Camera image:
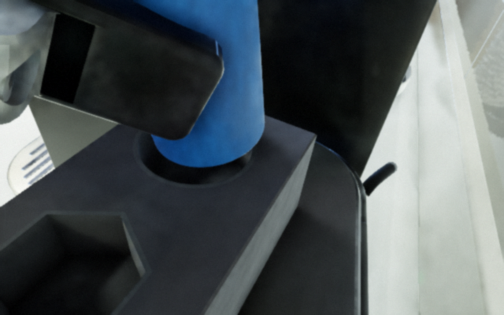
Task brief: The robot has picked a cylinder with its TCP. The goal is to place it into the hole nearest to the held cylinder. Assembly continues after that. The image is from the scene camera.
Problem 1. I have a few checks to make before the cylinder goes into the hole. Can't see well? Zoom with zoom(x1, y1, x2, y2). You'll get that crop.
zoom(30, 0, 340, 310)
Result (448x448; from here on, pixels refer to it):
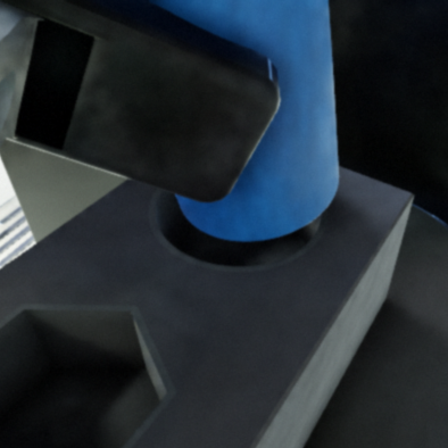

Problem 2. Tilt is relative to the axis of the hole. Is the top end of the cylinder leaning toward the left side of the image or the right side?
Left side

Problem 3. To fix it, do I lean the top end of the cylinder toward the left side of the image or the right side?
Right side

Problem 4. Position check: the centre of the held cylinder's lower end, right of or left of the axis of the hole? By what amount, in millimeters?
right, 4 mm

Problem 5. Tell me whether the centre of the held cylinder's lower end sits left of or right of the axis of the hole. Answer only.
right

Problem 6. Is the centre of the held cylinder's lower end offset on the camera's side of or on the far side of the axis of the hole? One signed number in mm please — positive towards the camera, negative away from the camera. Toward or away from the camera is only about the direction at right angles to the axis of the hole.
1

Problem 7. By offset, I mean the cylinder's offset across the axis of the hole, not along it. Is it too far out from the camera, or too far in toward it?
Too far in toward the camera, 1 mm.

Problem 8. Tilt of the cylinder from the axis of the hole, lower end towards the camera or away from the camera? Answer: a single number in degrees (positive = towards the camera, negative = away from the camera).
-3

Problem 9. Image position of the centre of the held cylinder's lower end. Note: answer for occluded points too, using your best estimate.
(259, 184)

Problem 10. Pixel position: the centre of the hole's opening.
(240, 206)

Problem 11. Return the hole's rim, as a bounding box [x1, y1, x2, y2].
[155, 159, 321, 266]

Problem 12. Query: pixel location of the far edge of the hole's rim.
(240, 158)

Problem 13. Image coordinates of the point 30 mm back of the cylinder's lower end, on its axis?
(223, 36)

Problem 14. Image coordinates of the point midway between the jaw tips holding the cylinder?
(246, 70)

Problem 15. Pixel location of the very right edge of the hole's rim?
(321, 206)

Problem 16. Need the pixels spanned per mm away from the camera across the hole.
3.2

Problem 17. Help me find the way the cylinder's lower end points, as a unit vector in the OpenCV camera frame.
[0.09, 0.69, 0.72]

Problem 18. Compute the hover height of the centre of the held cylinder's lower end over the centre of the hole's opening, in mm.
6 mm

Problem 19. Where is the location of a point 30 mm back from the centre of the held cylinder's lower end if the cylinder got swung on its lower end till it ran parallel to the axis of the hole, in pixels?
(260, 30)

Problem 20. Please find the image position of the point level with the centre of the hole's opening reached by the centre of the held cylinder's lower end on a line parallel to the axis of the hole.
(259, 208)
